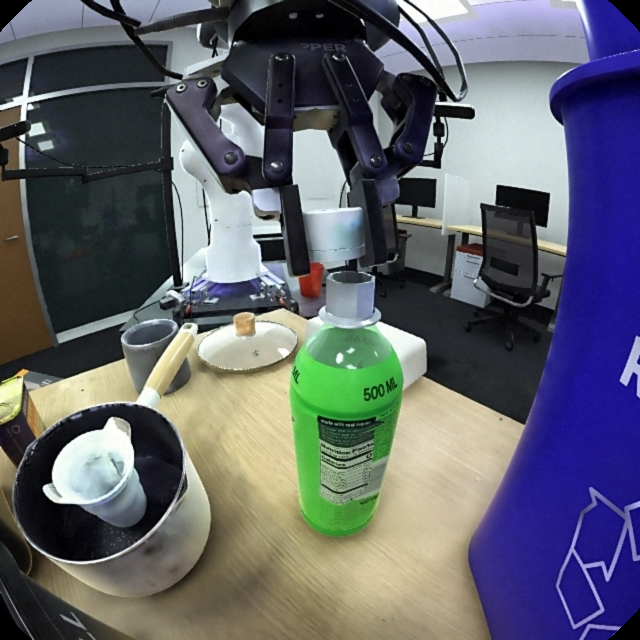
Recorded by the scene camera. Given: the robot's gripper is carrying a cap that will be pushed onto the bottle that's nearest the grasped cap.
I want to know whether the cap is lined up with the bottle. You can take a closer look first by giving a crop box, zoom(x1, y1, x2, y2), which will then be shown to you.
zoom(270, 170, 410, 310)
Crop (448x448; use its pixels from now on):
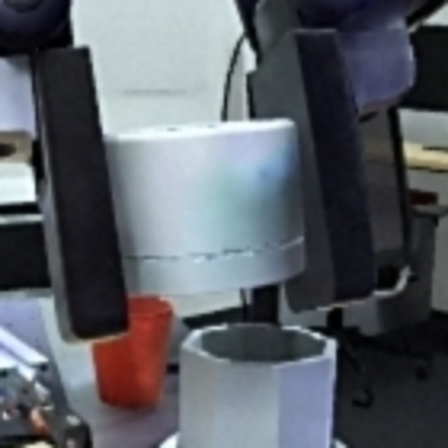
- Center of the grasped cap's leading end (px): (200, 274)
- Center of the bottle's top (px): (260, 343)
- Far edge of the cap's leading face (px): (204, 256)
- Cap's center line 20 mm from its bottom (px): (188, 132)
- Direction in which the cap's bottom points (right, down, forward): [0.09, 0.92, 0.38]
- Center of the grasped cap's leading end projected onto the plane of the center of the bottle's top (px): (199, 357)
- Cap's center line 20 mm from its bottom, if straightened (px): (201, 132)
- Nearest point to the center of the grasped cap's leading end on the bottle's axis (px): (262, 264)

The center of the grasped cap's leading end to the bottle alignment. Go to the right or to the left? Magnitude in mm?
Right, 8.9 mm

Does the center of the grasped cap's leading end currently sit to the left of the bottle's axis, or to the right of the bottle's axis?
Left

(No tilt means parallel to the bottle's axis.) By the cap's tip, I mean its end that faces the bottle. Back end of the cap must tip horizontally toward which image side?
Right

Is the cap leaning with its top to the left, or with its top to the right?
Top to the left

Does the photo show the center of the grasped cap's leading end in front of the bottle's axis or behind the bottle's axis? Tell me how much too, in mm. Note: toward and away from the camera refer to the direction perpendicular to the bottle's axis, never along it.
In front, 8.4 mm

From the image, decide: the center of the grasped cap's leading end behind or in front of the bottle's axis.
In front
